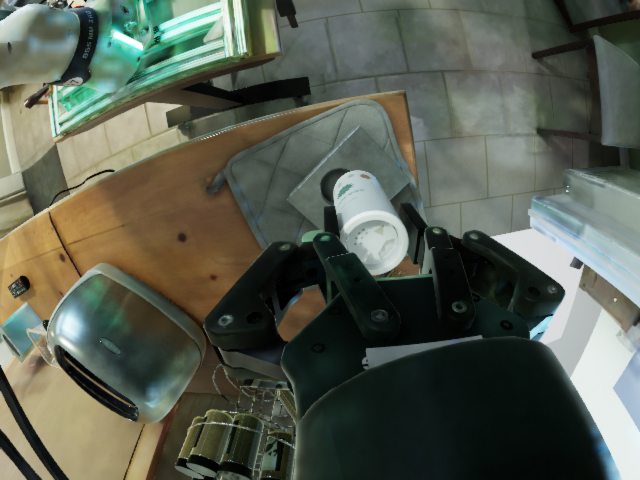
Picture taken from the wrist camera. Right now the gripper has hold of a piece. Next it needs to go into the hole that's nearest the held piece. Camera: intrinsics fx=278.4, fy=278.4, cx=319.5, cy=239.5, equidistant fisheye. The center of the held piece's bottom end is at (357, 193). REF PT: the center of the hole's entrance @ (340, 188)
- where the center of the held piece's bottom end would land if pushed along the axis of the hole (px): (351, 177)

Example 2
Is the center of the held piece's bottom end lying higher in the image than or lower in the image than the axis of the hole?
higher

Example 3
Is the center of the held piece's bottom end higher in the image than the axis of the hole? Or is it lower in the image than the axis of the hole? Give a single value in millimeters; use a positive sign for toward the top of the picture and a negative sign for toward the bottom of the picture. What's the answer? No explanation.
+13

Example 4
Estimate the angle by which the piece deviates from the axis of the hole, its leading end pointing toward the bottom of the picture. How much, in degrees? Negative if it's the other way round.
-5

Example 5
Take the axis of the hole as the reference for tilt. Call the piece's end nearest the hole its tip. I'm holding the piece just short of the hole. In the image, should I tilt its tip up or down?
Down
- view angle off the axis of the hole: 13 deg

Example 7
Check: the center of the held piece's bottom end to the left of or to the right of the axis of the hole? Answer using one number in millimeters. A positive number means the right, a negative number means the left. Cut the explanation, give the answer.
+12

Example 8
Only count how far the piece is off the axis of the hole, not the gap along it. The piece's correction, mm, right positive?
-12 mm
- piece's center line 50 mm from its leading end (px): (364, 217)
